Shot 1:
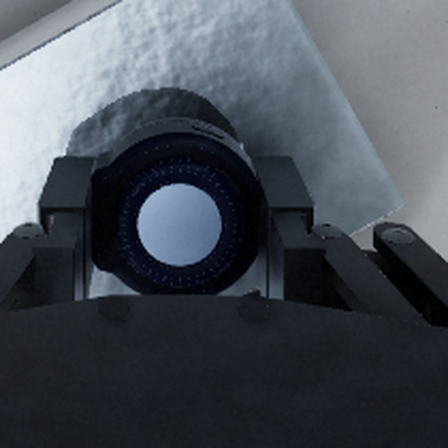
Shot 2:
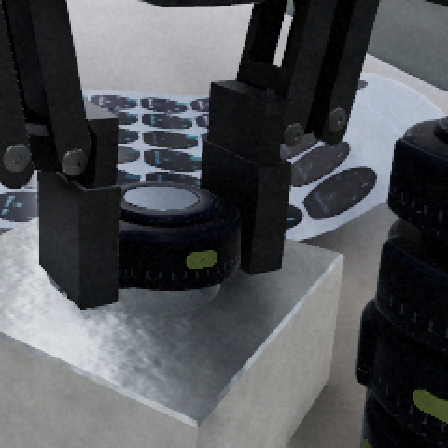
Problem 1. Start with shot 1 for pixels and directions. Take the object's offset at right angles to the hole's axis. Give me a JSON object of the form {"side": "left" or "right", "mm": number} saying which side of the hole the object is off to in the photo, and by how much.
{"side": "right", "mm": 2.8}
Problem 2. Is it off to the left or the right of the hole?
right
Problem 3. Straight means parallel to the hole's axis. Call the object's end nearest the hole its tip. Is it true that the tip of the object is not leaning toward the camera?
Yes
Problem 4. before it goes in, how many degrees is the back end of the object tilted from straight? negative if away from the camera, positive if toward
+3°
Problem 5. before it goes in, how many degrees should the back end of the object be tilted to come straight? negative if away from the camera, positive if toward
-3°
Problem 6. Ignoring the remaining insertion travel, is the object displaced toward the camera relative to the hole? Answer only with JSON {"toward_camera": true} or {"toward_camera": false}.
{"toward_camera": false}
